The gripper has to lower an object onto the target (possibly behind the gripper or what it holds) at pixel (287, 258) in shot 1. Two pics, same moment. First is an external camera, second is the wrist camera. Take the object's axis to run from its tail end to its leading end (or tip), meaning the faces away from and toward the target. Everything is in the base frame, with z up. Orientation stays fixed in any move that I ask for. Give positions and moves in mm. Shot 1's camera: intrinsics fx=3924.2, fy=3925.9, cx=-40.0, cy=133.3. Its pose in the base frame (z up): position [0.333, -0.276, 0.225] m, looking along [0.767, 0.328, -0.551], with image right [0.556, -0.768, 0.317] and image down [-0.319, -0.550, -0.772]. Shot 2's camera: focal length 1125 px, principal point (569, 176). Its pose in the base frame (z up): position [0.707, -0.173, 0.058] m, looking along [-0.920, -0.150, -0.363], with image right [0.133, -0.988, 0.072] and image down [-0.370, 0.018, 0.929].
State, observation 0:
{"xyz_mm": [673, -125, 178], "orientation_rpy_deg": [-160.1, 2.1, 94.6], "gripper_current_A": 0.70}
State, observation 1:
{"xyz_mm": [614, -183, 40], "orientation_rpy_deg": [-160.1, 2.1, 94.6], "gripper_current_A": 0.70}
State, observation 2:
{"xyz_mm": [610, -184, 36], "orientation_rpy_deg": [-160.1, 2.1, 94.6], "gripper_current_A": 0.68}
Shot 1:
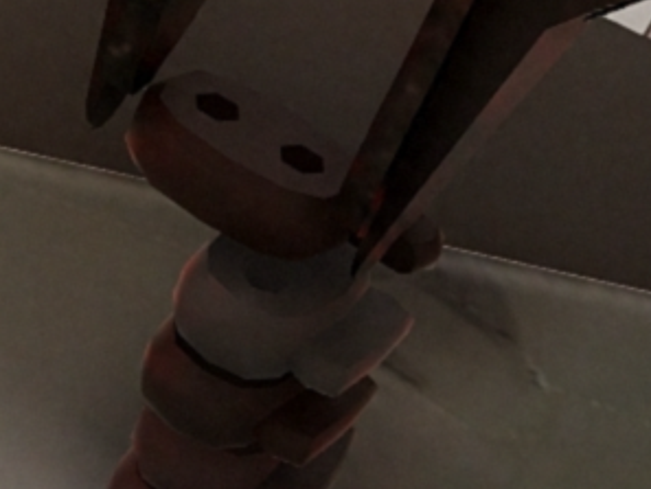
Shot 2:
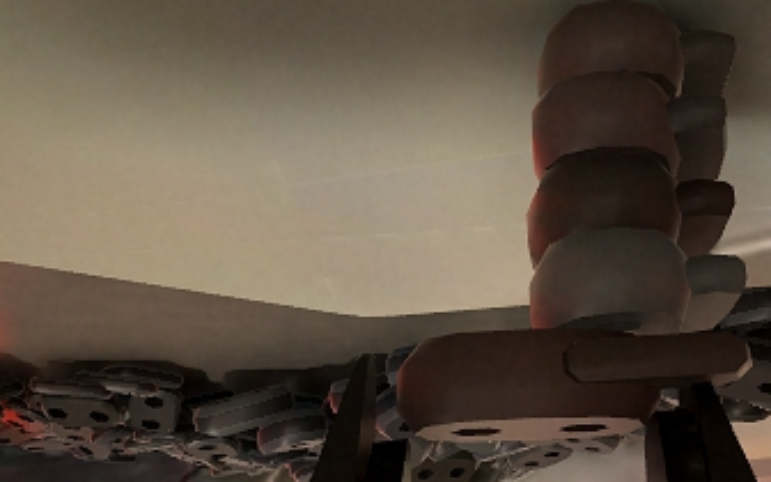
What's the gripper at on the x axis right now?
610 mm
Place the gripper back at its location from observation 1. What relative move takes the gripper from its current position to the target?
[4, 1, 4]
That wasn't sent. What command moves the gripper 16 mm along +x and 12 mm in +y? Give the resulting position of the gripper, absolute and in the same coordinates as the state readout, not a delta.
[626, -172, 36]
